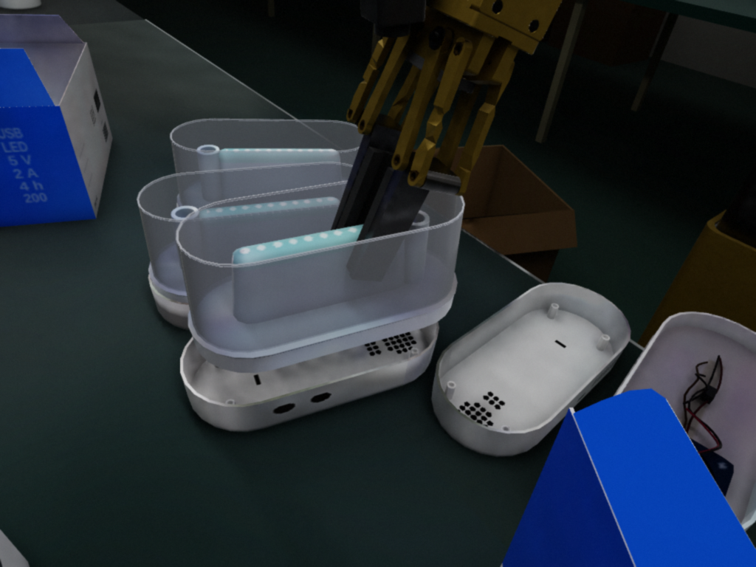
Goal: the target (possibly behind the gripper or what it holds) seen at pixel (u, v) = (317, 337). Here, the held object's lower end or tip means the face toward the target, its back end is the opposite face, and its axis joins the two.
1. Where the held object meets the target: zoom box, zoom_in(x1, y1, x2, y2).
zoom_in(10, 60, 450, 500)
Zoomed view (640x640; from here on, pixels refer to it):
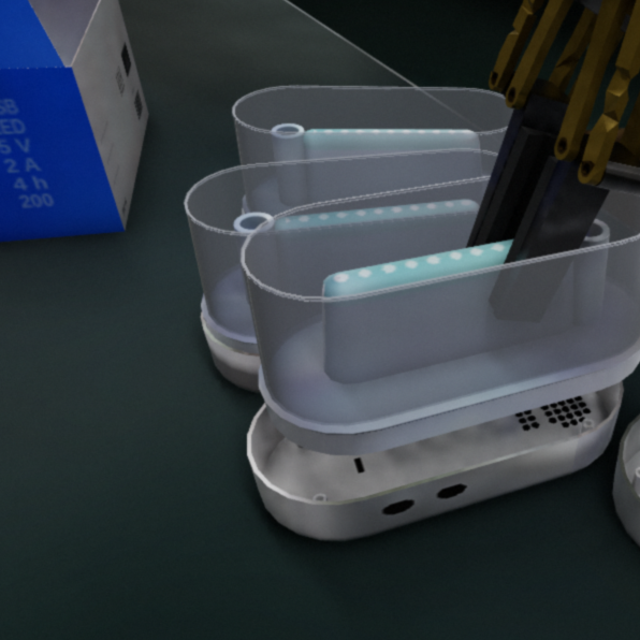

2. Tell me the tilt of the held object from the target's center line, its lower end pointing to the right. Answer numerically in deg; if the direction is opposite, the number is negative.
1

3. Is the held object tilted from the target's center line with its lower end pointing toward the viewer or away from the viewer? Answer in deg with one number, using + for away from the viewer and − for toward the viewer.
-1

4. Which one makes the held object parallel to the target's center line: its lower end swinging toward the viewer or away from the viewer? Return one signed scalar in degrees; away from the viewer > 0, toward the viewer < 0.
1

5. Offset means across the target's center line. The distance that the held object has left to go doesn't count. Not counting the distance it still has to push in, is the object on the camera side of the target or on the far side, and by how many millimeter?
On the far side, 3 mm.

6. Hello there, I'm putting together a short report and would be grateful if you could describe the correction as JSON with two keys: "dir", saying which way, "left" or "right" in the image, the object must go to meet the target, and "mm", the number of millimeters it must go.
{"dir": "left", "mm": 9}

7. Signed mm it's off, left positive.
-9 mm
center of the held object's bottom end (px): [466, 362]
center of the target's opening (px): [447, 403]
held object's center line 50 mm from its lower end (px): [466, 273]
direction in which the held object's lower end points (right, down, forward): [-0.06, 0.78, 0.63]
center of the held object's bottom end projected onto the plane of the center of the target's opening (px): [465, 398]
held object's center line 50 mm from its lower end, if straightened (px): [469, 274]
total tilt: 1°
